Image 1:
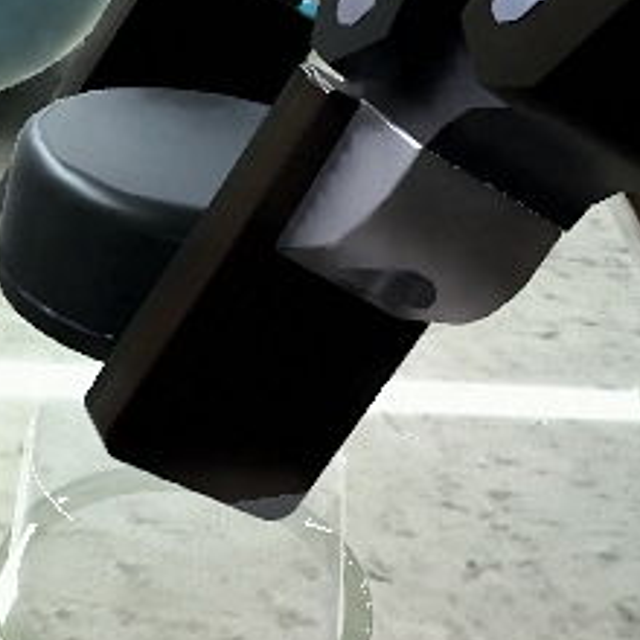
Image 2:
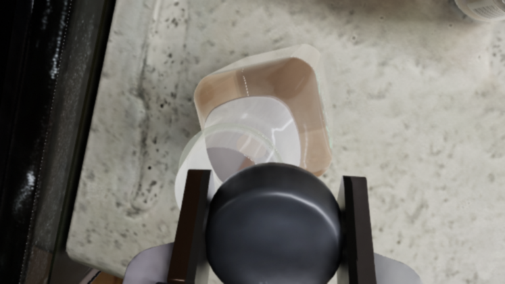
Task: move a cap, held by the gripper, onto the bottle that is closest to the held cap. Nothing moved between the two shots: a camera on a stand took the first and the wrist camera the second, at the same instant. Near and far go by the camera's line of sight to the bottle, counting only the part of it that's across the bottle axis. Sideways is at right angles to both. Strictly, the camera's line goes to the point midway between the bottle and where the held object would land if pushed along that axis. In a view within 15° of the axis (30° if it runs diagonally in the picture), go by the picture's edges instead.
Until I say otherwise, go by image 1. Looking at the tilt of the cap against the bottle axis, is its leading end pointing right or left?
left
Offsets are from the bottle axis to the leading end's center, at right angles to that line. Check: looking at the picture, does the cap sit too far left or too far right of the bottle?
Too far left
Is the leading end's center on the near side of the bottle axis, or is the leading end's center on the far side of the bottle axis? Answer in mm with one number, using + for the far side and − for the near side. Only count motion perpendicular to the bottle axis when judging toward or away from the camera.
18
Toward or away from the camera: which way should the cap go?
Toward the camera
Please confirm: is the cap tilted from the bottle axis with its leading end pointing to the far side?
no
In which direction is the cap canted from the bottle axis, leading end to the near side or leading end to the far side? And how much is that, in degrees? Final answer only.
near side, 8°
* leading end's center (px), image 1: (182, 292)
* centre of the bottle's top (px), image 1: (184, 443)
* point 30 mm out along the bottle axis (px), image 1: (206, 169)
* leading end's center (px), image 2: (274, 220)
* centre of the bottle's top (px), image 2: (220, 194)
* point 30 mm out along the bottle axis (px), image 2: (195, 235)
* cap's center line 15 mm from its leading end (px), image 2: (272, 249)
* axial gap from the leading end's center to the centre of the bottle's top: 5 mm
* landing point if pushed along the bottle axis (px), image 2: (276, 213)
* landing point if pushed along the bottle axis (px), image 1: (179, 334)
